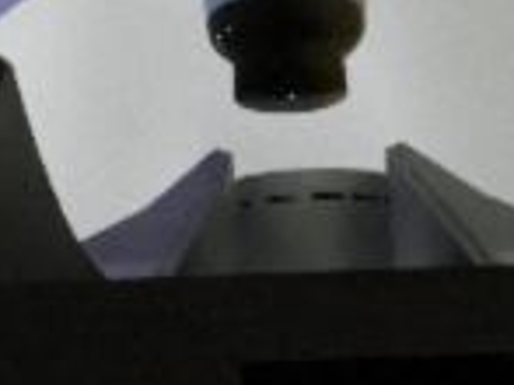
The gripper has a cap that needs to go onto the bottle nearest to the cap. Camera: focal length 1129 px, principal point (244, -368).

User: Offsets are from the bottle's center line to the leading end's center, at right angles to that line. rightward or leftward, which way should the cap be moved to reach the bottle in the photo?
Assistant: leftward

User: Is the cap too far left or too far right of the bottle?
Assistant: right

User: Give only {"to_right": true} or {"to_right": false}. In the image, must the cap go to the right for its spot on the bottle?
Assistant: {"to_right": false}

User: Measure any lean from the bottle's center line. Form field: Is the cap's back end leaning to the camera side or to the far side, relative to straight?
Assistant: The back end leans 6° to the far side.

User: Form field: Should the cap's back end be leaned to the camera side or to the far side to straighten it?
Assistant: The back end should be leaned 6° to the camera side.
